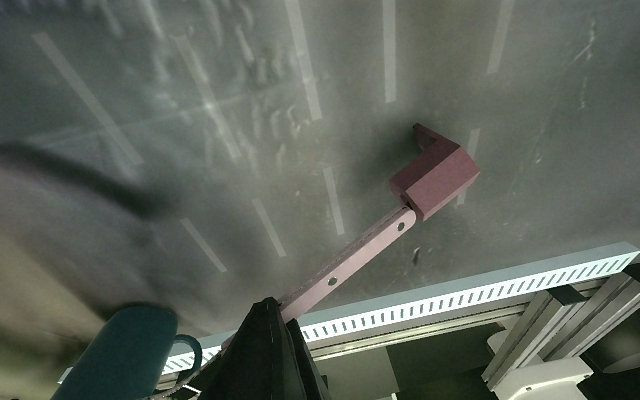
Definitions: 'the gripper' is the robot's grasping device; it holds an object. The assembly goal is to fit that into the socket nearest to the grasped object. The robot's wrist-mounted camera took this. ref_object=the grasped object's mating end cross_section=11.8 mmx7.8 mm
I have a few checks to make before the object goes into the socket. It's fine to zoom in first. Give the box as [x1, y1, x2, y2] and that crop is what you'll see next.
[380, 160, 480, 260]
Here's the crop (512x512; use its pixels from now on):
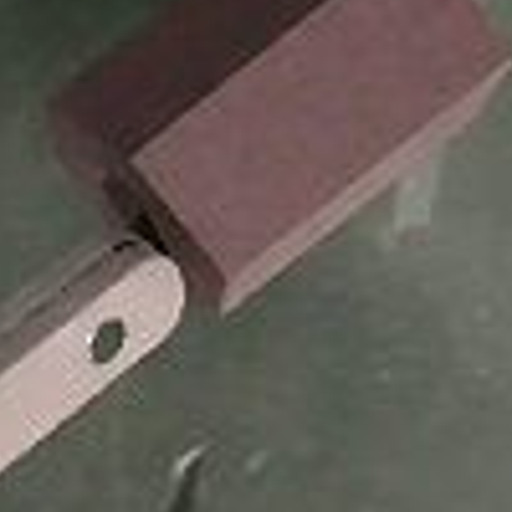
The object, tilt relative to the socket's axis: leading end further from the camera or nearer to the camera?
further
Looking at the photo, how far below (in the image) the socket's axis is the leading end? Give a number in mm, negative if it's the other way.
6.2
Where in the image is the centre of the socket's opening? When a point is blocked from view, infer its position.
(130, 210)
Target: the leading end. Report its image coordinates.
(157, 263)
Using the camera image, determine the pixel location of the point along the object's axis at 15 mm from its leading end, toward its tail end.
(53, 346)
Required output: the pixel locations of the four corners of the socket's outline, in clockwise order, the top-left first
(87, 159), (134, 191), (174, 262), (127, 228)
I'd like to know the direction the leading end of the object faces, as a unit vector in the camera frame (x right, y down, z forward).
[0.80, -0.57, 0.17]
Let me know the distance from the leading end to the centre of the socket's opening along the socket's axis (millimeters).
3.5 mm
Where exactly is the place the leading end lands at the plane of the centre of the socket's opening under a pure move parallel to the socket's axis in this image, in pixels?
(183, 243)
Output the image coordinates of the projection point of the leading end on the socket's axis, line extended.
(106, 230)
